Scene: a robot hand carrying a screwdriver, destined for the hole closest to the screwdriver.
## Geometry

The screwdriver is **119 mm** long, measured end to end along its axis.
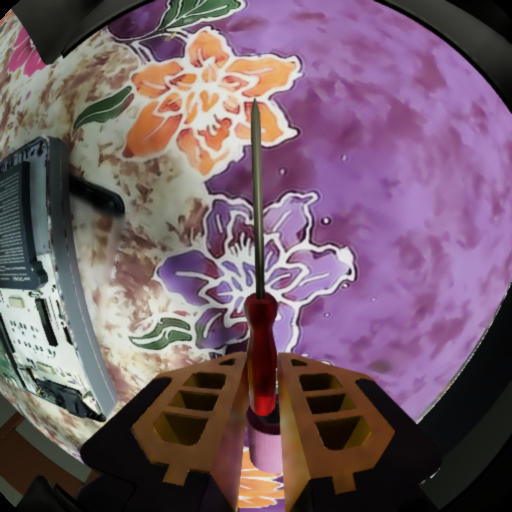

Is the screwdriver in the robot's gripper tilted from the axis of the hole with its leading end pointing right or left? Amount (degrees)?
0°
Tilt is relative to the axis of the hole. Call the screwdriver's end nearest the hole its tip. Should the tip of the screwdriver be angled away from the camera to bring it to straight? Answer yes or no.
no
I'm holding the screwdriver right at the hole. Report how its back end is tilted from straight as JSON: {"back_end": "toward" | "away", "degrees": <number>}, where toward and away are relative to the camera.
{"back_end": "toward", "degrees": 5}
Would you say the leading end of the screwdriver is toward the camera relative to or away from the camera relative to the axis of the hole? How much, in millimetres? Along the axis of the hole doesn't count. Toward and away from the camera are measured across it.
toward, 3.5 mm
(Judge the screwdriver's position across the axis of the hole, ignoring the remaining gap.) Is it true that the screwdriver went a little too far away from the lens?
No
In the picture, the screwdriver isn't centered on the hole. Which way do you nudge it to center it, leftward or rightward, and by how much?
Rightward, 6.0 mm
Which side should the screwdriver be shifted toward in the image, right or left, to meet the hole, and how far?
Right, 6.0 mm
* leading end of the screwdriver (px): (262, 410)
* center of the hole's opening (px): (275, 413)
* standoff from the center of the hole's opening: 6.1 mm
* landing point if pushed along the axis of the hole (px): (263, 418)
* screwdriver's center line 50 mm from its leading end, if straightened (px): (261, 313)
